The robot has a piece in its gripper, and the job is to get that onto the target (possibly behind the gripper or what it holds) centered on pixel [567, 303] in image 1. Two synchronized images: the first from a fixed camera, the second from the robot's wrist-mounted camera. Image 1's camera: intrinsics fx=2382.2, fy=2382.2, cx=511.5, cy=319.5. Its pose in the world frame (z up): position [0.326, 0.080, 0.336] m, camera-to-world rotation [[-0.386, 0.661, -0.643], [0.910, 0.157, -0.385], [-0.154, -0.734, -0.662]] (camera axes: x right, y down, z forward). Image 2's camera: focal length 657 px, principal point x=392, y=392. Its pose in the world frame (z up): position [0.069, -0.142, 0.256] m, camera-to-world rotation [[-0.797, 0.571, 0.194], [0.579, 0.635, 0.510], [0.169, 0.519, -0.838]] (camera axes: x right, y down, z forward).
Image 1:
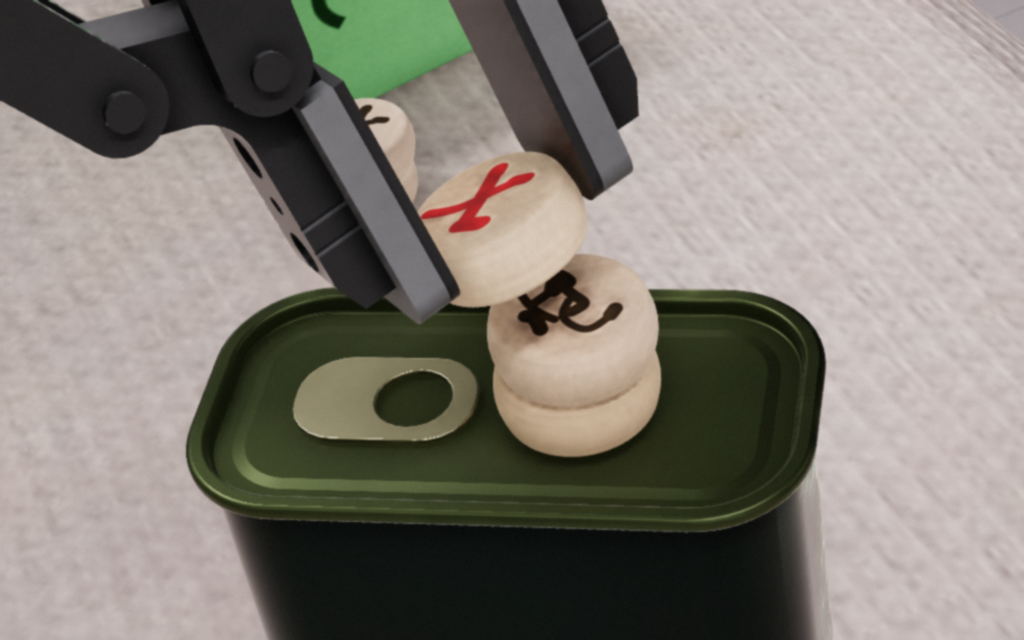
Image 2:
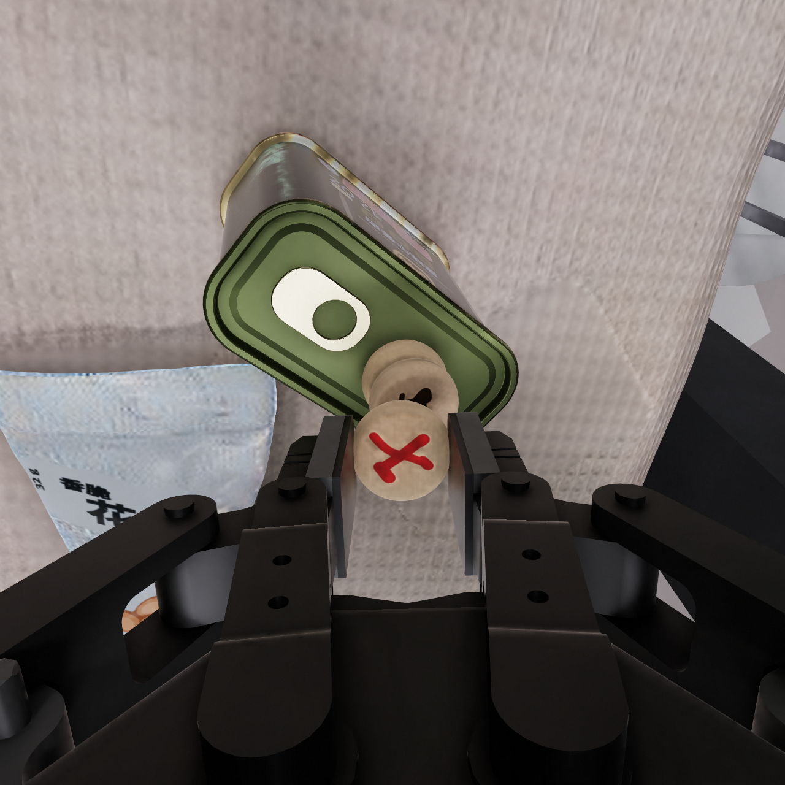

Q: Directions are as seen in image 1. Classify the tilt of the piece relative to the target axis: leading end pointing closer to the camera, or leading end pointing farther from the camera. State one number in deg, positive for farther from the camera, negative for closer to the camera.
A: -10

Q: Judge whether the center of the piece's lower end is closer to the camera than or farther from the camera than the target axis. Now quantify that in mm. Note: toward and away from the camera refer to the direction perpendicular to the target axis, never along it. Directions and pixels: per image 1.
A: 2.9 mm closer

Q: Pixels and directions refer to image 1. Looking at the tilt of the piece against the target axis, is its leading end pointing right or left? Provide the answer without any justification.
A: Right
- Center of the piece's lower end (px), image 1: x=513, y=256
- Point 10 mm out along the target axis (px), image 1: x=557, y=250
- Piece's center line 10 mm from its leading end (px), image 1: x=483, y=200
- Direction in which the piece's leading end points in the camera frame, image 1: [0.42, 0.76, 0.50]
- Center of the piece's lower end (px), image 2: x=401, y=442
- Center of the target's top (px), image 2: x=417, y=412
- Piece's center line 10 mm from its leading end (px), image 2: x=401, y=458
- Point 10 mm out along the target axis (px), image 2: x=425, y=433
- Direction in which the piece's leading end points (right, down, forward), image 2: [0.00, -0.29, 0.96]
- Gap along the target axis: 13.0 mm
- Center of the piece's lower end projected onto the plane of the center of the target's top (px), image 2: x=392, y=414
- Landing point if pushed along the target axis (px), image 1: x=527, y=325

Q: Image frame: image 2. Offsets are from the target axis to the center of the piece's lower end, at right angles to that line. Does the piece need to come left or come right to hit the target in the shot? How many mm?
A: Right, 6.7 mm

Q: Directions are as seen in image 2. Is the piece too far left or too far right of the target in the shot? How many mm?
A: Left, 6.7 mm
